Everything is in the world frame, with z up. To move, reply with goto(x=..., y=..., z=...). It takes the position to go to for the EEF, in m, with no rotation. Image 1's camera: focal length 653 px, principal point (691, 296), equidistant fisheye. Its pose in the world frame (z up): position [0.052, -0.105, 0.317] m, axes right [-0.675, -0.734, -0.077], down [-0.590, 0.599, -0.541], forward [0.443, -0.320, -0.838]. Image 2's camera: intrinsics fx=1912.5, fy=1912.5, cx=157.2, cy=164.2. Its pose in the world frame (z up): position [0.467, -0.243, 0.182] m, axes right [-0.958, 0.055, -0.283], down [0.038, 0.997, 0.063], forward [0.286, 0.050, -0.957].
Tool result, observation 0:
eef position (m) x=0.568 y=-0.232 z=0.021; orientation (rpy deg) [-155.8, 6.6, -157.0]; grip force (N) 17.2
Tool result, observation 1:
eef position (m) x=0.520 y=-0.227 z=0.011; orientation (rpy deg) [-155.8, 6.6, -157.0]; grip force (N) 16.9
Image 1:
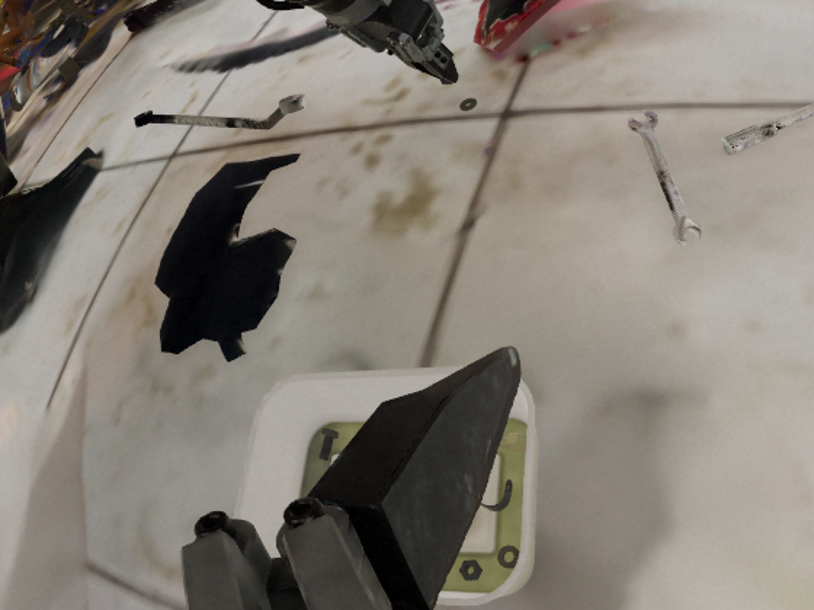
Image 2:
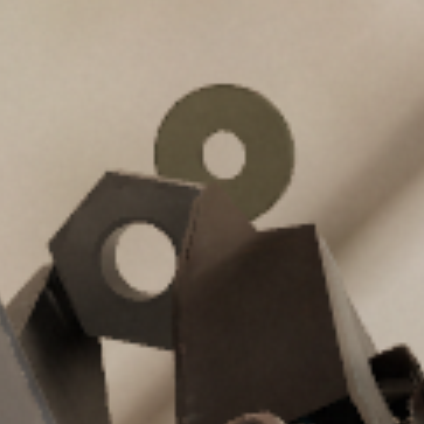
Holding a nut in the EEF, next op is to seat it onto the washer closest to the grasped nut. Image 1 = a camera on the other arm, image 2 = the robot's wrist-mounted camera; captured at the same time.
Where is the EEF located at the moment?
x=0.520 y=-0.227 z=0.011
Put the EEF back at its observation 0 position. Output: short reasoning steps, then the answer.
Now at x=0.520 y=-0.227 z=0.011
Move by x=0.048 y=-0.005 z=0.010
x: 0.520 + 0.048 = 0.568
y: -0.227 - 0.005 = -0.232
z: 0.011 + 0.010 = 0.021
Answer: goto(x=0.568, y=-0.232, z=0.021)
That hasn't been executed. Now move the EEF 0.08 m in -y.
goto(x=0.520, y=-0.307, z=0.011)
